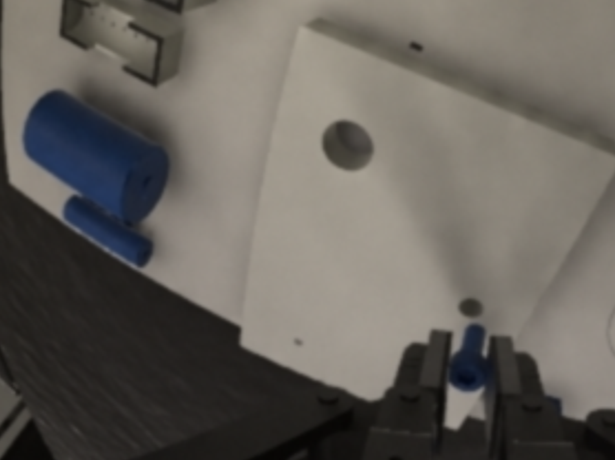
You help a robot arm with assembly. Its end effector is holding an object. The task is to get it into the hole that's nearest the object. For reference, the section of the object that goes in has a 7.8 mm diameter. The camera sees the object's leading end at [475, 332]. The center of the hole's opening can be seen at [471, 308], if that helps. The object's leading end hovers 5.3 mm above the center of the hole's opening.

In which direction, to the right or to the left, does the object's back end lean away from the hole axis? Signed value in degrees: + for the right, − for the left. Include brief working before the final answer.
Leading end at [475, 332]
20 mm back along its center line: [468, 365]
If it were straight, that would be at [469, 373]
The difference has a component of 1.8 px to the left
At about 3.11 px/mm, that's 1.8 / 3.11 = 0.6 mm
Its back end leans asin(0.6 / 20) = 2° that way, so its leading end points to the right
Answer: -2
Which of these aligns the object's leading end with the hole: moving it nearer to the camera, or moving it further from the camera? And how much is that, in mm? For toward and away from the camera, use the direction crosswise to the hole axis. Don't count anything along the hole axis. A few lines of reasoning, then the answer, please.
Leading end at [475, 332], hole at [471, 308]
Gap along the axis ≈ 5.3 mm
Pushed straight in, it lands at [477, 322]
Its miss has a component of 12.3 px further from the camera
Scale that way ≈ 2.0 px/mm
Offset = 12.3 / 2.0 = 6.2 mm
Answer: 6.2 mm nearer
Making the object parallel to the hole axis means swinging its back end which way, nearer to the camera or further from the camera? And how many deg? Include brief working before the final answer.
If it were straight, the object would be seen about 45° from end-on
It's seen about 34° from end-on
Its back end leans 45 - 34 = 11° nearer to the camera, so its leading end points further from the camera
Answer: 11 degrees further
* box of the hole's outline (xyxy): [458, 299, 483, 317]
